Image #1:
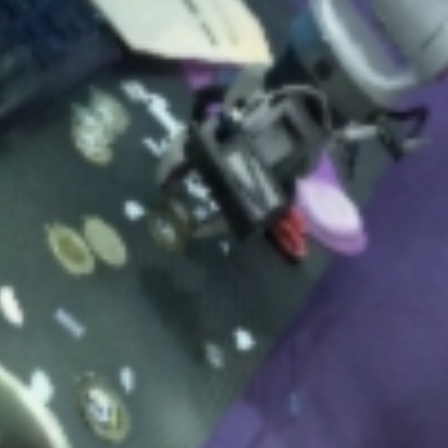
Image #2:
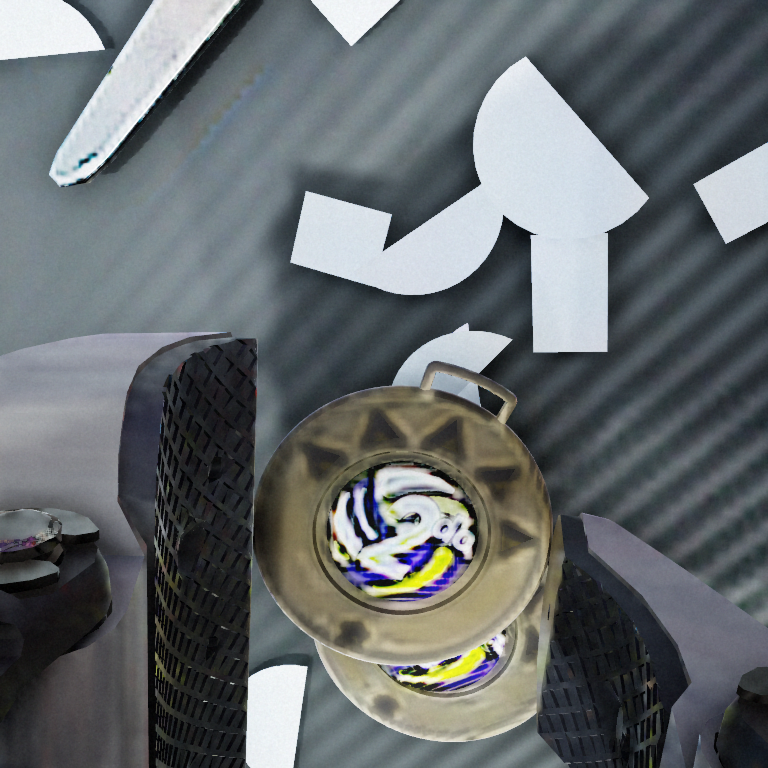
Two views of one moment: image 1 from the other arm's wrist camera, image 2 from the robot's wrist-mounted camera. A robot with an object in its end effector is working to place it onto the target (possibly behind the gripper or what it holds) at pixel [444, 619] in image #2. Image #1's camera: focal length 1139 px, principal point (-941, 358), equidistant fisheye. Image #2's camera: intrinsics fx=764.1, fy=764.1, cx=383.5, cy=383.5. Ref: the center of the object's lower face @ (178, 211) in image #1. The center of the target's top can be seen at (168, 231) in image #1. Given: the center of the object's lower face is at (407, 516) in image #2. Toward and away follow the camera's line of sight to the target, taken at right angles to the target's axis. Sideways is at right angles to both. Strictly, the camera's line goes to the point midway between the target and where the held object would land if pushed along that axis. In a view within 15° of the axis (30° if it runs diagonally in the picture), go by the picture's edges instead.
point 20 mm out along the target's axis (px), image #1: (184, 211)
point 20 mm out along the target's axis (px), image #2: (429, 709)
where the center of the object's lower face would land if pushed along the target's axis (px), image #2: (414, 494)
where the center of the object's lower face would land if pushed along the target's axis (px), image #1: (172, 218)

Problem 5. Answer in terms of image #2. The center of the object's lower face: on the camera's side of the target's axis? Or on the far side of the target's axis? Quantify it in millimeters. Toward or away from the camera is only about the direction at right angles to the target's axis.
camera's side, 17 mm

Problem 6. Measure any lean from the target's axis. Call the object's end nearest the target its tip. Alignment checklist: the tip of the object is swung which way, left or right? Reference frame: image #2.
left

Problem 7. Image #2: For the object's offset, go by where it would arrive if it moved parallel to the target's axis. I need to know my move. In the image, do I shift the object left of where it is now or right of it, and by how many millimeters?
Right of it, 8 mm

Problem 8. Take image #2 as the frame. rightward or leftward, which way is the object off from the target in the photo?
leftward

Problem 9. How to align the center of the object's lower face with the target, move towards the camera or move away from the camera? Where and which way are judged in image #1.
towards

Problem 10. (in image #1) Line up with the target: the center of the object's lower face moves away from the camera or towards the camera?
towards

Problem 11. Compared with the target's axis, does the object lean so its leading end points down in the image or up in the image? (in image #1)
up

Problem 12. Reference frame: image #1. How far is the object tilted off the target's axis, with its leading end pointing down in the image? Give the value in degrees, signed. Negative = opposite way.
-8
